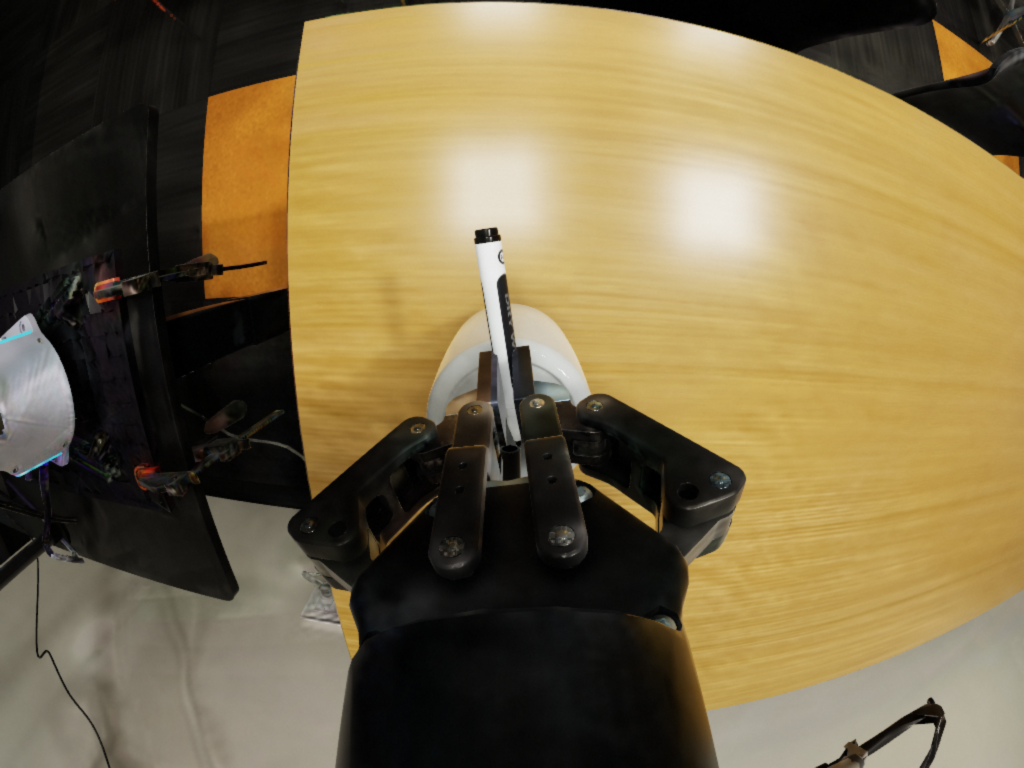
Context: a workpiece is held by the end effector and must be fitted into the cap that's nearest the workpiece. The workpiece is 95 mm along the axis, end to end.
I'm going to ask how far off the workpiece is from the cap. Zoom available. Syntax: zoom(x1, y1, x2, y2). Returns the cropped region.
zoom(450, 370, 550, 470)
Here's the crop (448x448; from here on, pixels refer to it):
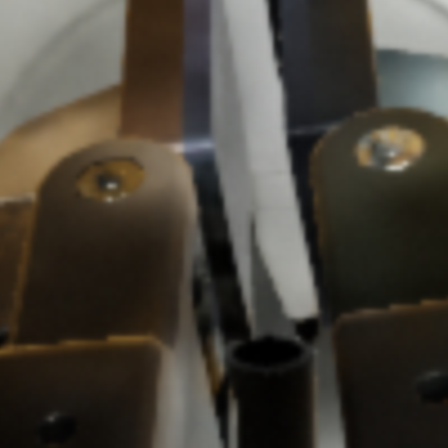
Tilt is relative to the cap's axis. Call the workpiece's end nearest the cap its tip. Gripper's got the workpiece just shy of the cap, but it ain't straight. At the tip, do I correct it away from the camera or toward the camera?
Toward
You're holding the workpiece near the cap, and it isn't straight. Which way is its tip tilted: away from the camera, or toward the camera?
away
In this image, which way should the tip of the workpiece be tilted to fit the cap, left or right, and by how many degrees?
Left, 6.7 degrees
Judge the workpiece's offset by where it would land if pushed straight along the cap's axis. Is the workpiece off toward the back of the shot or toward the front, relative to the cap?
Toward the front
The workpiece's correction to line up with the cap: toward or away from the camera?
Away
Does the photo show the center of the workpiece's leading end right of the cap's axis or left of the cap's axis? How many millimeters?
right, 4.3 mm
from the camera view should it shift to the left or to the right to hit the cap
to the left
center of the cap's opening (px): x=268, y=352
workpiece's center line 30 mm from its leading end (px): x=267, y=67
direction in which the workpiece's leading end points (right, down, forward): [0.14, 0.93, 0.35]
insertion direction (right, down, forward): [0.02, 0.96, 0.28]
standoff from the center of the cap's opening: 3.9 mm
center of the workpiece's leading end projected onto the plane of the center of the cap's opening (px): x=310, y=381
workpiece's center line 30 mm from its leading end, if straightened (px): x=304, y=57
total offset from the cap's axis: 8.5 mm
